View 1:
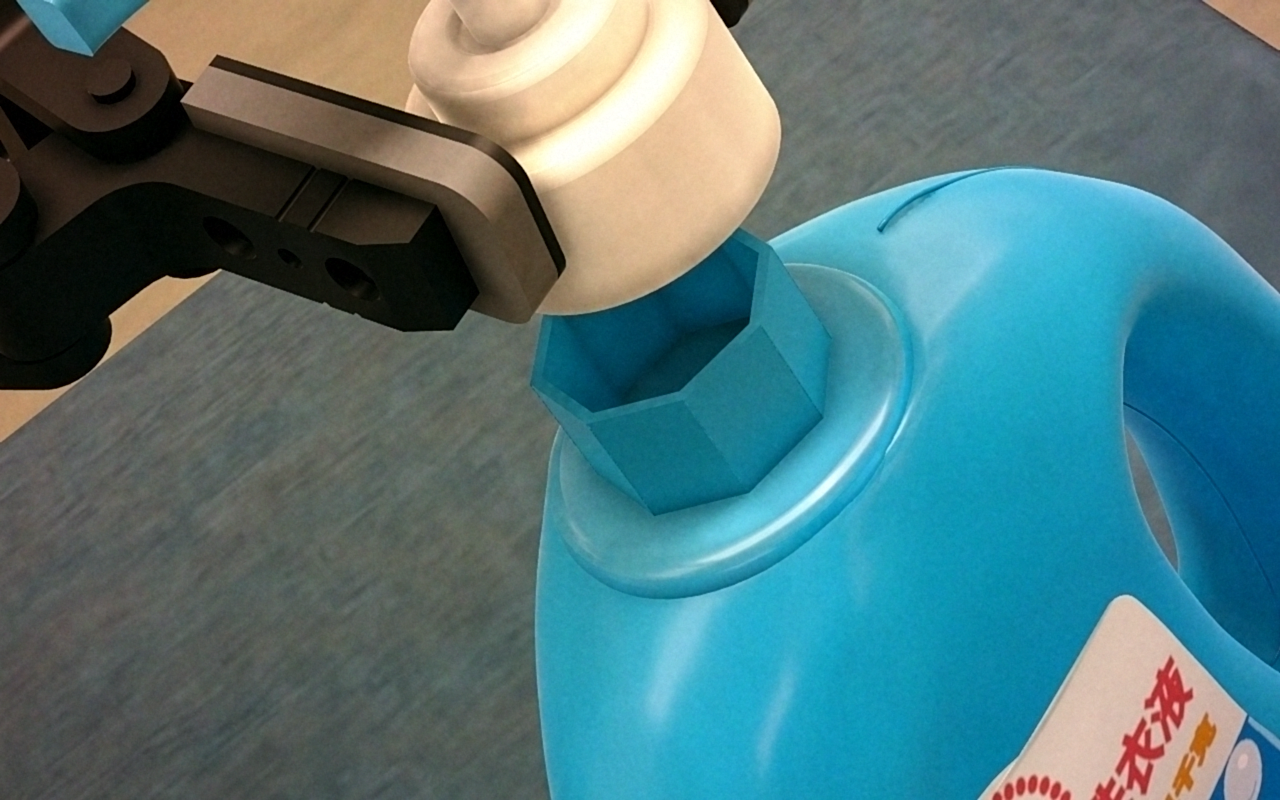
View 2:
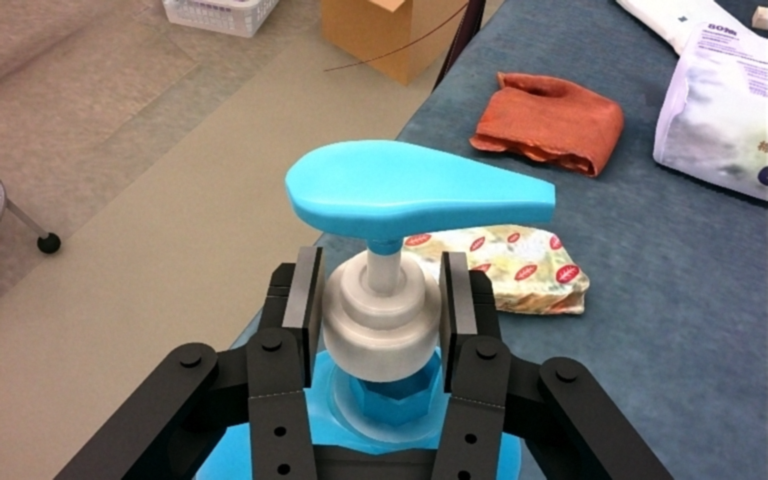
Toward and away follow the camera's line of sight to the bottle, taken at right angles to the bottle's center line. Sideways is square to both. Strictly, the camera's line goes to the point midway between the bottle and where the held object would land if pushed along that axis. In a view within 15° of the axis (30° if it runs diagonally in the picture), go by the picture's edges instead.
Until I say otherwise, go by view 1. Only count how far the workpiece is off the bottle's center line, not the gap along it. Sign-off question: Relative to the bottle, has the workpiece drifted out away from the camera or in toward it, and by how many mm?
Out away from the camera, 1 mm
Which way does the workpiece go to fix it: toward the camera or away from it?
Toward the camera, 1 mm.
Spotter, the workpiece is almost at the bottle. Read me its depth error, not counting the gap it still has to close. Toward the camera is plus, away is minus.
-1 mm
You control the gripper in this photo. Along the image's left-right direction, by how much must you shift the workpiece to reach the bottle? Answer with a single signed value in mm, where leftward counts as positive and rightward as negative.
+6 mm
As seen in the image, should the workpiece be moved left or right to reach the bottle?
Left
